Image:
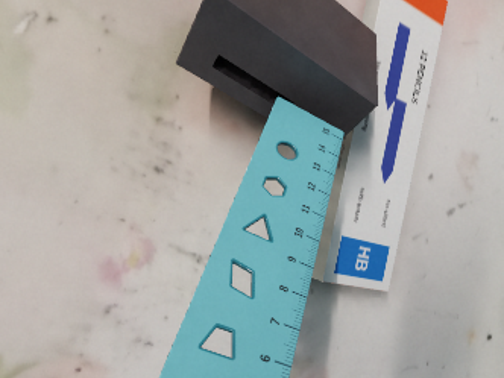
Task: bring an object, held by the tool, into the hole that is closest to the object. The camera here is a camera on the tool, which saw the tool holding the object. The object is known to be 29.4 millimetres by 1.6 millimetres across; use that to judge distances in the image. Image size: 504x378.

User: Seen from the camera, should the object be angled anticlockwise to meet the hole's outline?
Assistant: No
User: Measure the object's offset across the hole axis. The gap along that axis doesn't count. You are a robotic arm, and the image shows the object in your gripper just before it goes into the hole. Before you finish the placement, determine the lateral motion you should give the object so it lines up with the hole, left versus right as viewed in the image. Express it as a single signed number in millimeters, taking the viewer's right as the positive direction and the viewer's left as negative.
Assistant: -23.8 mm
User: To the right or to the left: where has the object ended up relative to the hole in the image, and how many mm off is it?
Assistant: To the right, 23.8 mm
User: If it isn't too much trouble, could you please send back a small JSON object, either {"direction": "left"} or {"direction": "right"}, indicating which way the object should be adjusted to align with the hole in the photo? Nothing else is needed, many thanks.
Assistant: {"direction": "left"}
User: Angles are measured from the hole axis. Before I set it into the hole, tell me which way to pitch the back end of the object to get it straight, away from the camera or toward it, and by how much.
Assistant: Away from the camera by 2°
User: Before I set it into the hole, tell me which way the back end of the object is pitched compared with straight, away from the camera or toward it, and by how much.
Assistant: Toward the camera by 2°
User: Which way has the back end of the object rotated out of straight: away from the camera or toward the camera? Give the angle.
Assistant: Toward the camera, 2°
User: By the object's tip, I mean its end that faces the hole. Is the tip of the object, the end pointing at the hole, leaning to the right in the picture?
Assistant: Yes
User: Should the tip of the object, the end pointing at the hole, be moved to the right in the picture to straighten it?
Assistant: No
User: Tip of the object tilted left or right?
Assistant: Right
